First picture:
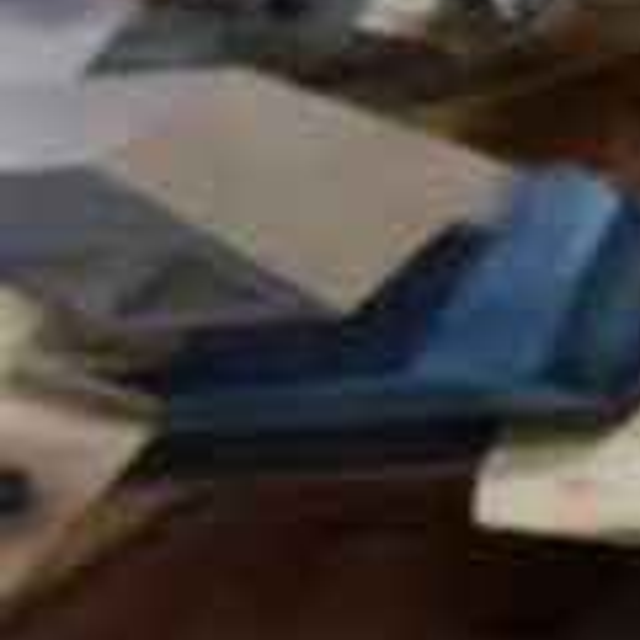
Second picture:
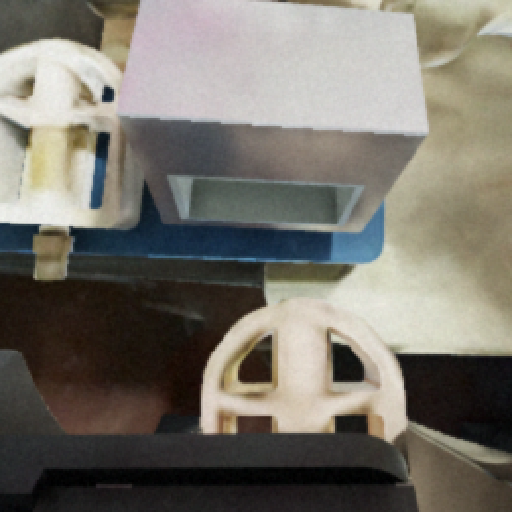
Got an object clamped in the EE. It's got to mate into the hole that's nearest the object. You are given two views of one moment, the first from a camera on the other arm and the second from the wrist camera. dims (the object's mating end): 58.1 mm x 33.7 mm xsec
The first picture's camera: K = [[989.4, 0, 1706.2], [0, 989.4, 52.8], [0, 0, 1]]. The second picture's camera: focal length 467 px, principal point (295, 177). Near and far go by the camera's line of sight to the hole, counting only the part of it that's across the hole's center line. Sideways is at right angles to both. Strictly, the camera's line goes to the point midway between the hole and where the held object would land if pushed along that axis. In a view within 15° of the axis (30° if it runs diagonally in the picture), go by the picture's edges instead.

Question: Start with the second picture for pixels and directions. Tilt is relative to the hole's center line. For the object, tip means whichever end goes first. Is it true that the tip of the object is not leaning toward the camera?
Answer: No
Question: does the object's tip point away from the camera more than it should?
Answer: no
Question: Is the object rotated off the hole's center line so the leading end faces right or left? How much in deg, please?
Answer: Left, 1°
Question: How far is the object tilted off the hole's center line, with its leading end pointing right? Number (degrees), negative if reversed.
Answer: -1
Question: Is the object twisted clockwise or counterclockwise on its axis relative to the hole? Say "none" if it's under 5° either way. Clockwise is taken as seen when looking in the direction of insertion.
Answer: Counterclockwise
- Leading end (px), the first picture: (50, 371)
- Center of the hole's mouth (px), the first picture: (137, 281)
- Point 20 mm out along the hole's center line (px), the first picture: (70, 332)
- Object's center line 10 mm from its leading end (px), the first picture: (18, 402)
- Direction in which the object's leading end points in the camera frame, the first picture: [-0.11, -0.75, 0.66]
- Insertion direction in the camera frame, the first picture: [-0.07, -0.67, 0.74]
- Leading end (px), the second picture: (301, 302)
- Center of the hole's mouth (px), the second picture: (265, 203)
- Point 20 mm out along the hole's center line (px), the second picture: (263, 255)
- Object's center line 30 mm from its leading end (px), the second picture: (302, 399)
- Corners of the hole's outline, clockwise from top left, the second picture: (176, 177), (356, 187), (336, 224), (187, 217)
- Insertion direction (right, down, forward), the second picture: [0.01, -0.90, 0.44]
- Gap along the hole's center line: 36.4 mm
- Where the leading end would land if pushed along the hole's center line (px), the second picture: (301, 204)
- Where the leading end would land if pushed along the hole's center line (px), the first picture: (174, 276)
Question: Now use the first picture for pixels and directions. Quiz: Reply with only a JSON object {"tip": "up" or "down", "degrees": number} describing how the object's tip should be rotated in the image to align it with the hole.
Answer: {"tip": "down", "degrees": 7}
